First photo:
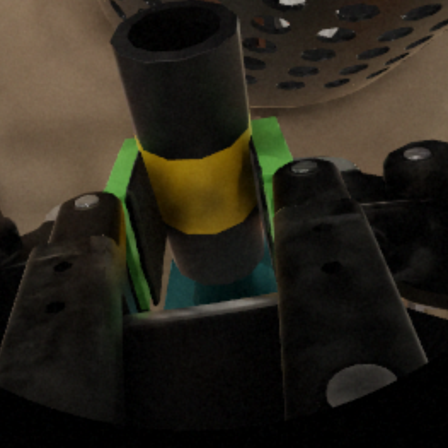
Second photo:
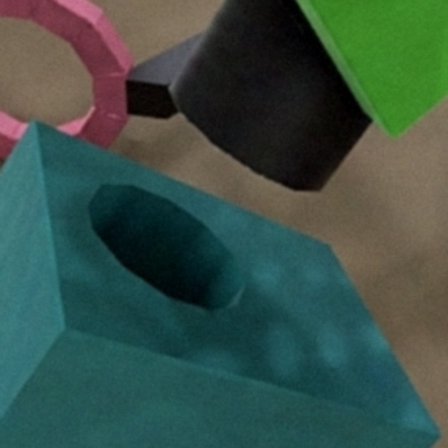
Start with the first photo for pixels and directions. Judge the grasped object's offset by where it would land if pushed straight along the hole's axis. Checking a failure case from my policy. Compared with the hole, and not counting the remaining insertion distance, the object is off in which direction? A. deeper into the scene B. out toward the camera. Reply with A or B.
A
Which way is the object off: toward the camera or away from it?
Away from the camera, 3.0 mm.
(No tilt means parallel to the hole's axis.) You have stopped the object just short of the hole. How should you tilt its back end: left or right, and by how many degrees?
Right, 2°
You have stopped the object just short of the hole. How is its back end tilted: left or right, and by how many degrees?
Left, 2°
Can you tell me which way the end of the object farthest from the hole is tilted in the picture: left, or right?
Left
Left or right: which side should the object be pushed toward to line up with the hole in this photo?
right
